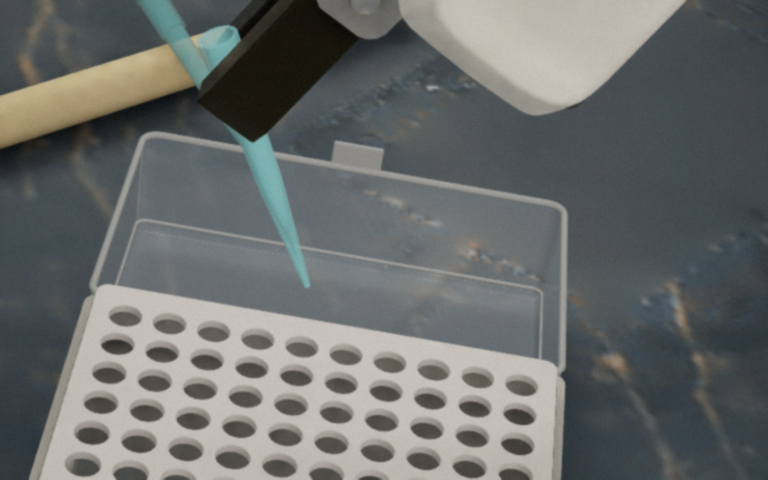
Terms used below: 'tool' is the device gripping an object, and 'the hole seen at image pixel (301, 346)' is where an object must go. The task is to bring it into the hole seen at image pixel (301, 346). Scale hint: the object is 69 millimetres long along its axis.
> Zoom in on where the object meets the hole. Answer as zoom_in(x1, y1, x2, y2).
zoom_in(160, 170, 420, 430)
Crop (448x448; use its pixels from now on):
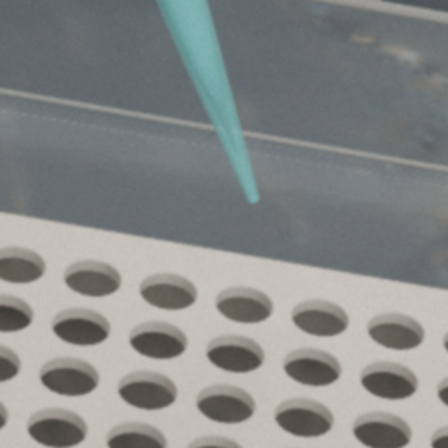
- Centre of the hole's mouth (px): (244, 303)
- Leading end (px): (253, 199)
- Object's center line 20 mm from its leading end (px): (210, 81)
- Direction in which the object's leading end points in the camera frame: [0.27, 0.79, 0.54]
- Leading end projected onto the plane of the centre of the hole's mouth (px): (241, 275)
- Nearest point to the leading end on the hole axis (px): (257, 227)
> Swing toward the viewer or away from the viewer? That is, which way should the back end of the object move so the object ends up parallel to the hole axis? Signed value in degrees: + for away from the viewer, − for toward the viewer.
0
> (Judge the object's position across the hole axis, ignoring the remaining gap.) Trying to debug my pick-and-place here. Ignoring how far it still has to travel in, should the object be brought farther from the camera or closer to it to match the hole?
Closer
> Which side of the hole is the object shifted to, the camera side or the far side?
The far side, 6.0 mm.
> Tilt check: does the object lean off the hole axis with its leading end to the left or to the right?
Right
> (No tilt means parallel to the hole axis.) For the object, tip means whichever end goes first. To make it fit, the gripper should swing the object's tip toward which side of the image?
Left
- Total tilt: 24°
